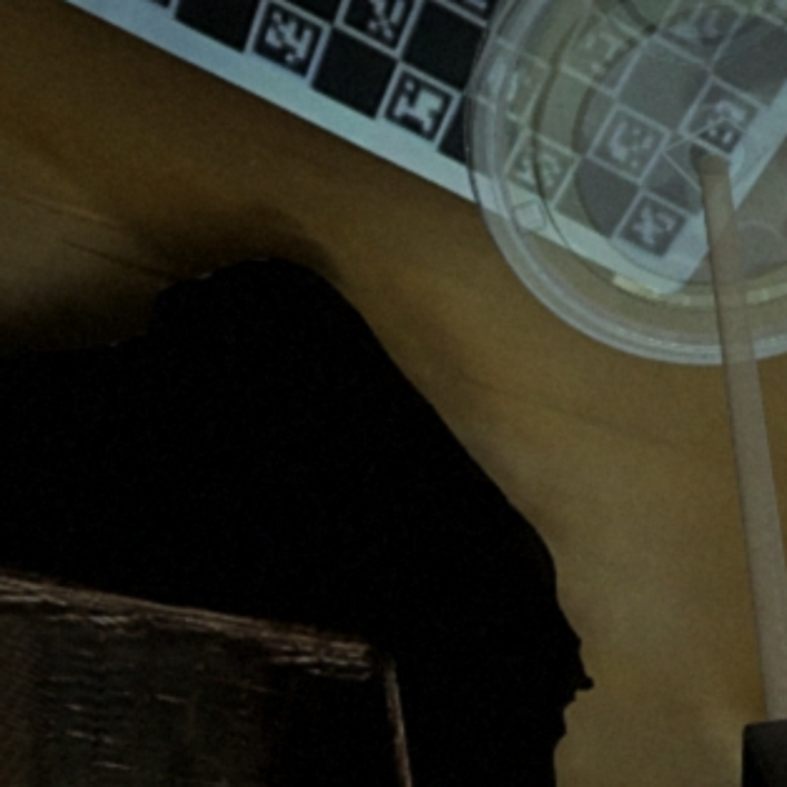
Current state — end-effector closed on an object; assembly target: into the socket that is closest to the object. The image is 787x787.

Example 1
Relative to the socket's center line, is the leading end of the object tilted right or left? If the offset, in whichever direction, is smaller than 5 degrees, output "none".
none
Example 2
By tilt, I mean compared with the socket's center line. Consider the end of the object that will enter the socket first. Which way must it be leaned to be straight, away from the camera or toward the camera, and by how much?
Away from the camera, 13°
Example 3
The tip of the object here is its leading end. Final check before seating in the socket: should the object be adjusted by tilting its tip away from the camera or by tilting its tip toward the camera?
It should be adjusted by tilting its tip 13° away from the camera.
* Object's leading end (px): (712, 165)
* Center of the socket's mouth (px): (712, 162)
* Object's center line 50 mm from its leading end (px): (737, 351)
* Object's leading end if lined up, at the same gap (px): (712, 165)
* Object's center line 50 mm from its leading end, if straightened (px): (729, 302)
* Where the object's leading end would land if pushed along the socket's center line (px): (712, 161)
